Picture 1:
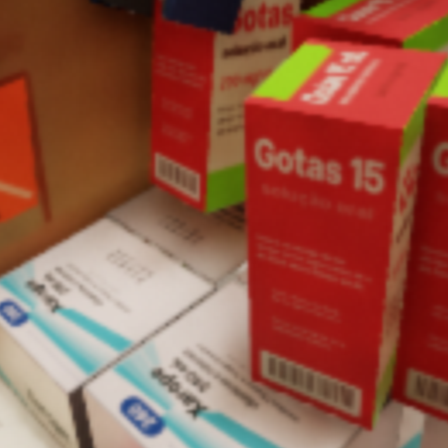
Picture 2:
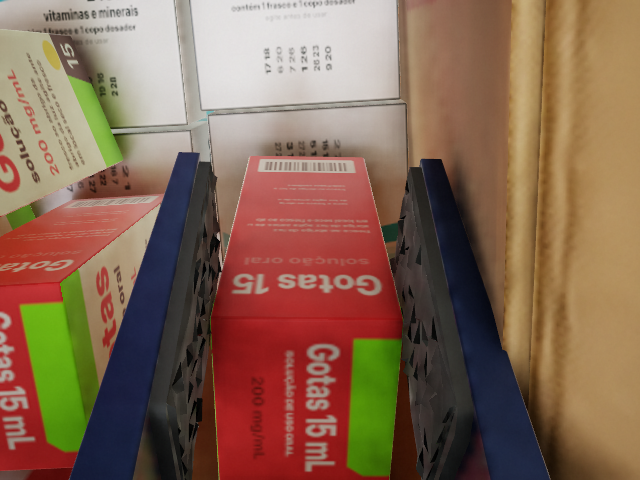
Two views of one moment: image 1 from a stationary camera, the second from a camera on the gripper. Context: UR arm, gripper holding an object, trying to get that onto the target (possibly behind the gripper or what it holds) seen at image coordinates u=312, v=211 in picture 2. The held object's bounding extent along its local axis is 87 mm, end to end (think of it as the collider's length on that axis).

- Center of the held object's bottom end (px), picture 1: (214, 185)
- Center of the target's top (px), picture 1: (214, 208)
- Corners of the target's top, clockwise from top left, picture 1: (104, 213), (213, 151), (330, 202), (215, 284)
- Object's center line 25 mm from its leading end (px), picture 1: (218, 125)
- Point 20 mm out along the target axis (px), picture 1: (211, 166)
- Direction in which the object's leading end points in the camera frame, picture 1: [0.01, 0.94, 0.35]
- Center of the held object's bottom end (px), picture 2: (305, 218)
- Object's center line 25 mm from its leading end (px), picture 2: (305, 256)
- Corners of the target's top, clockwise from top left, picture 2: (205, 113), (407, 101), (412, 303), (225, 311)
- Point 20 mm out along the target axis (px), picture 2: (309, 226)
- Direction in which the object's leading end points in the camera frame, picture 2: [-0.02, -0.43, 0.90]
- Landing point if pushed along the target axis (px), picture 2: (307, 210)
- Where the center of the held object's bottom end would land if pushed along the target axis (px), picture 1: (215, 210)
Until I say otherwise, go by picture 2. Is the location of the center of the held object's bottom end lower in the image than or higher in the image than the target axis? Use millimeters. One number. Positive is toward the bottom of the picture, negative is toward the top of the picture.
-0.4
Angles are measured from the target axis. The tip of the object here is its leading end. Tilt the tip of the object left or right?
Right
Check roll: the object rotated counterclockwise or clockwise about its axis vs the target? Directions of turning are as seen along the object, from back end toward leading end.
Clockwise
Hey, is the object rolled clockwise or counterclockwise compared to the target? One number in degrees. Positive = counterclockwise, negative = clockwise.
-5
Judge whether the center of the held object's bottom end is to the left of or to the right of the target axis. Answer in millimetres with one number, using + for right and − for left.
-1.5
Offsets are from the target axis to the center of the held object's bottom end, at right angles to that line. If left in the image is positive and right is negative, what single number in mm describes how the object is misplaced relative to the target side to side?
+1.5 mm
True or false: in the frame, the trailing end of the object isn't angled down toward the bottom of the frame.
False
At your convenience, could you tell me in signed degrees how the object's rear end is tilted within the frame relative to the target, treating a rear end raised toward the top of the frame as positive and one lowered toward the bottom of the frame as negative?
-11°
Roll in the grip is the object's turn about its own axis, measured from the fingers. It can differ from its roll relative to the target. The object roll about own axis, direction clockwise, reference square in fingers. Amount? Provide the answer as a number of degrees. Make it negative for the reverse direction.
-1
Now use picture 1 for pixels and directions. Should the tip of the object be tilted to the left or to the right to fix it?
The tip should be tilted to the right.
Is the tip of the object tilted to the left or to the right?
The tip is tilted to the left.
